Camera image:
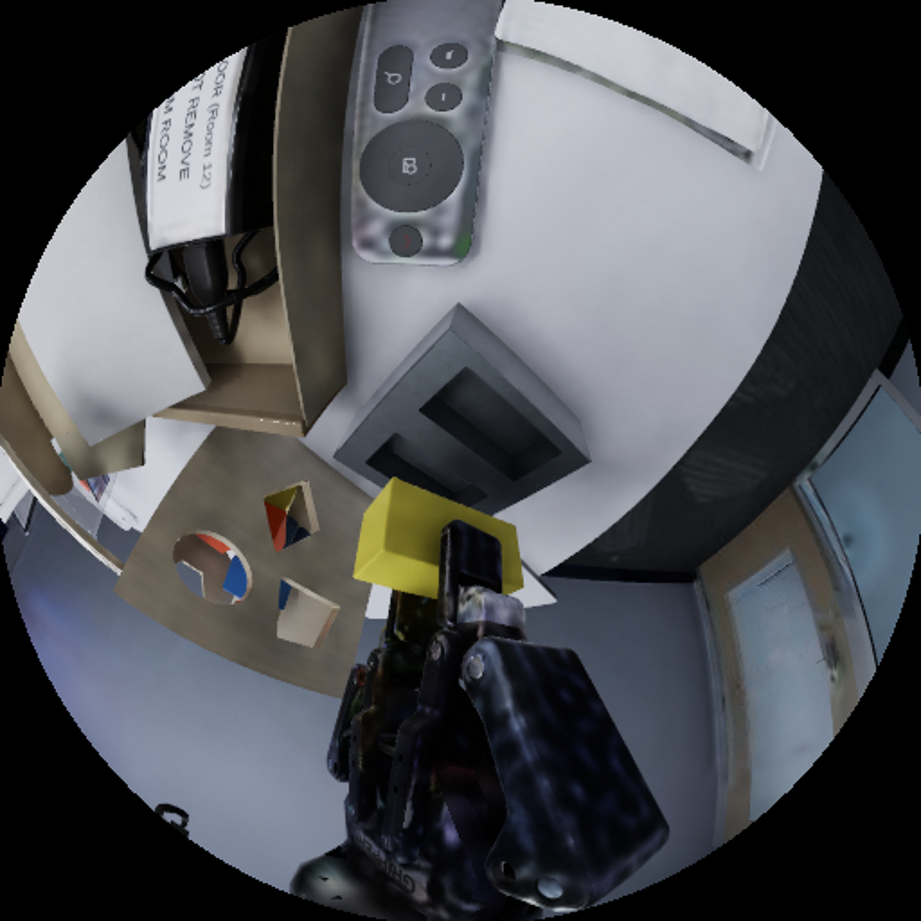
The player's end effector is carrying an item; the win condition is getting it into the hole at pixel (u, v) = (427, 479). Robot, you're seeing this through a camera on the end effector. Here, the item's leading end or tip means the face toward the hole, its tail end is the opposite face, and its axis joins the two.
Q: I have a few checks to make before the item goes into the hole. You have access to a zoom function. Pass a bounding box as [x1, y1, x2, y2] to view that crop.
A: [260, 300, 580, 620]
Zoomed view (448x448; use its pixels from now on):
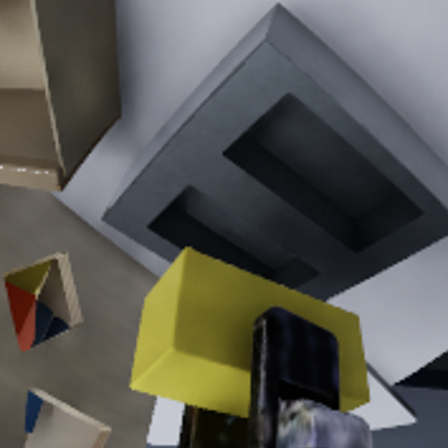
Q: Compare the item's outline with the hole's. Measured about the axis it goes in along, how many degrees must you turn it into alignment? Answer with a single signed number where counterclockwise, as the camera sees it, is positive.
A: -7.0 degrees
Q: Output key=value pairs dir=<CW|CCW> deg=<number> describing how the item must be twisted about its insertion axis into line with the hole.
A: dir=CW deg=7.0
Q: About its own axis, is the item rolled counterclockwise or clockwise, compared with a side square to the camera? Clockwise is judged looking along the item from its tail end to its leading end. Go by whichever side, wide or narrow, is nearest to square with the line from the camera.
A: clockwise
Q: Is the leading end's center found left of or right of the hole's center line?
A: right
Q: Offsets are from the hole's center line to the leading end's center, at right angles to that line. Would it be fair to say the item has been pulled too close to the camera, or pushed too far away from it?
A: pulled
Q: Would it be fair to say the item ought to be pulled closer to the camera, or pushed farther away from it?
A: pushed
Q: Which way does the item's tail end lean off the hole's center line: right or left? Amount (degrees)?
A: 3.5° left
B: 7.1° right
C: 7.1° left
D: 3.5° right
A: B
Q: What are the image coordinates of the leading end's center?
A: (254, 307)
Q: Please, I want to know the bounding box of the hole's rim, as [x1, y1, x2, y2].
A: [145, 183, 321, 302]
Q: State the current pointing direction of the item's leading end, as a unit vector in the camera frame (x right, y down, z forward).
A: [-0.02, -0.72, 0.69]
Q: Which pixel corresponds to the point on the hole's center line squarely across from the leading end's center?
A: (218, 324)
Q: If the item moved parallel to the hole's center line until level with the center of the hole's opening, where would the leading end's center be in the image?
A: (267, 230)
